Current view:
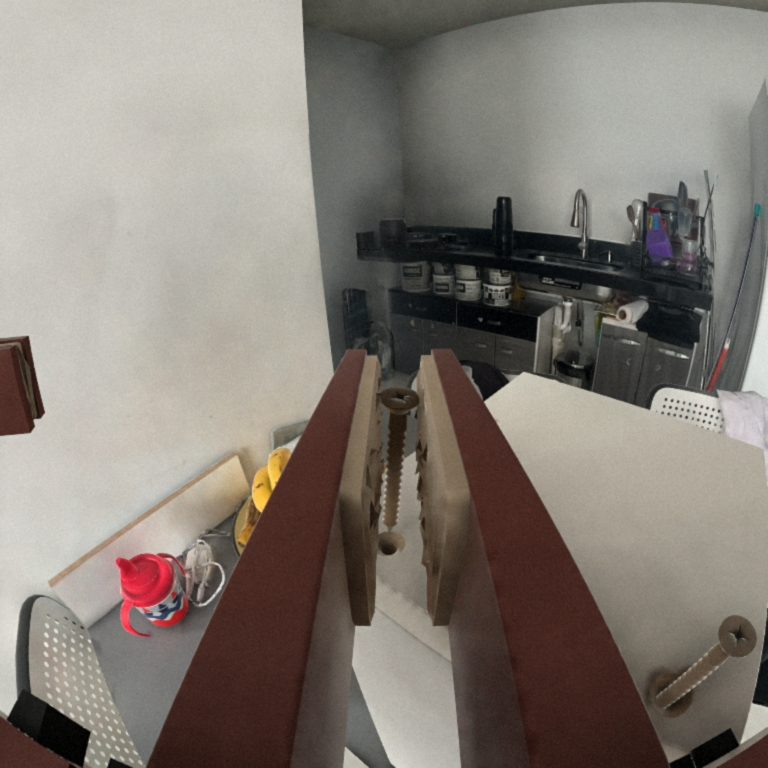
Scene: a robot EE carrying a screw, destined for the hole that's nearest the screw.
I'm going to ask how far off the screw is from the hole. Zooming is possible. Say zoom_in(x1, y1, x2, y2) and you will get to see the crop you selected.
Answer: zoom_in(310, 420, 460, 570)
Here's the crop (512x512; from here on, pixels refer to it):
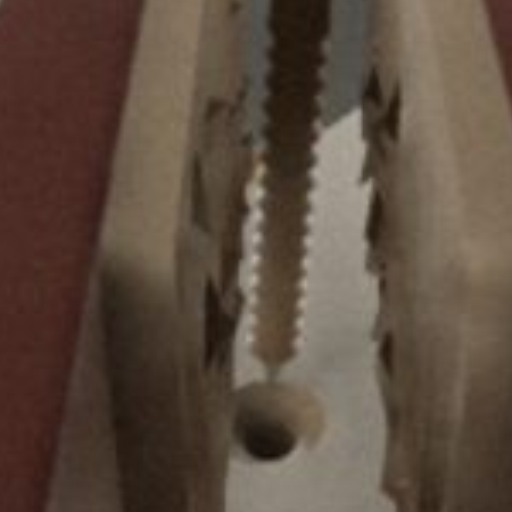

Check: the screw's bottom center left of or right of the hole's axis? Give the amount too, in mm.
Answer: 0 mm
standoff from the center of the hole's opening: 1 mm
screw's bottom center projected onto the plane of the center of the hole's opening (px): (270, 401)
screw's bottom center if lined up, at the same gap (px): (267, 410)
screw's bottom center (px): (269, 390)
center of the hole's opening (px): (268, 421)

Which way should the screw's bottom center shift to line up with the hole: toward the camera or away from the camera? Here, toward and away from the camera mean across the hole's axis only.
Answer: toward

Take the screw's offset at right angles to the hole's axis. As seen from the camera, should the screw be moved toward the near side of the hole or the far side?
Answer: near
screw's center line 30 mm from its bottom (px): (299, 25)
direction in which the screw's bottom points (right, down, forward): [-0.04, 0.88, 0.46]

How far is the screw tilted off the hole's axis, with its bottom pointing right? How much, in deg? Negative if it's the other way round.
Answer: -6

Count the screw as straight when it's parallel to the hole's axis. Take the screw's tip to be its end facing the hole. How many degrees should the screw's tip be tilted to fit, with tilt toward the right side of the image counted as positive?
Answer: 6°
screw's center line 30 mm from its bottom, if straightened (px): (238, 17)

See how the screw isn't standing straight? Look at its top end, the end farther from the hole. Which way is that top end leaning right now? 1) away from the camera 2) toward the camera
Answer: 2
